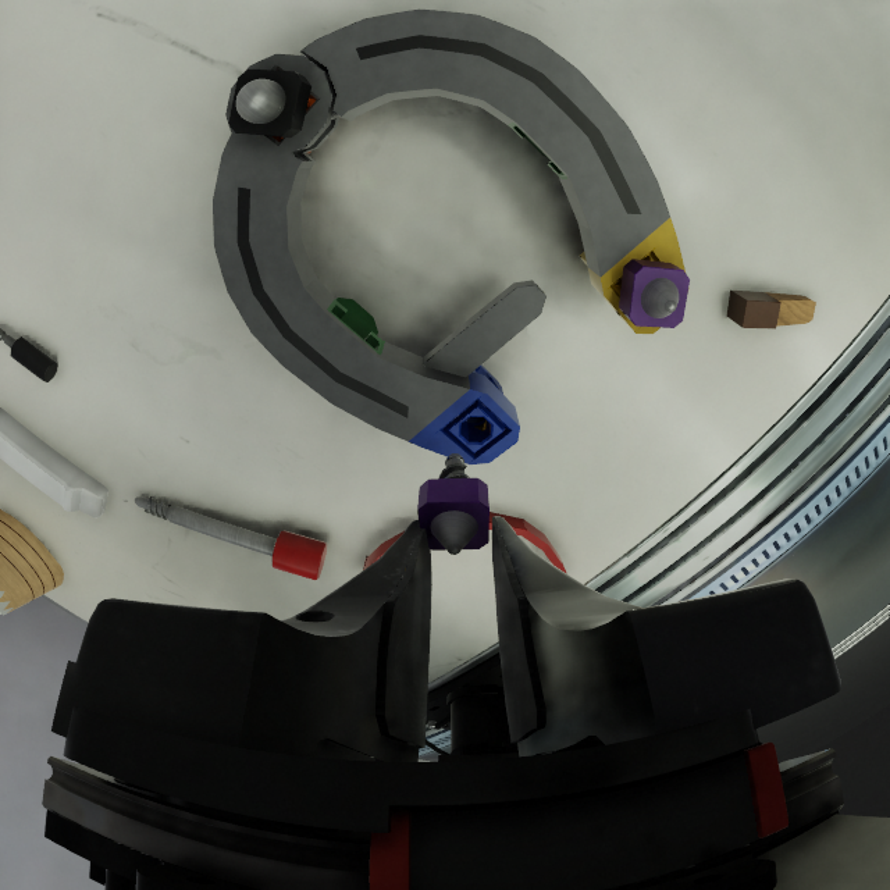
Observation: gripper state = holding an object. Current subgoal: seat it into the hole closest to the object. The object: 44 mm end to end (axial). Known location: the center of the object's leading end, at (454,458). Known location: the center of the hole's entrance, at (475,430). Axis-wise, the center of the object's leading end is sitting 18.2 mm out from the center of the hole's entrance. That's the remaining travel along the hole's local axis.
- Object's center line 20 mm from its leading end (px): (454,496)
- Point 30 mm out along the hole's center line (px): (480,479)
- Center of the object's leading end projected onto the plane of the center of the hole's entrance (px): (454,430)
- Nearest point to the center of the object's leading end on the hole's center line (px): (478,458)
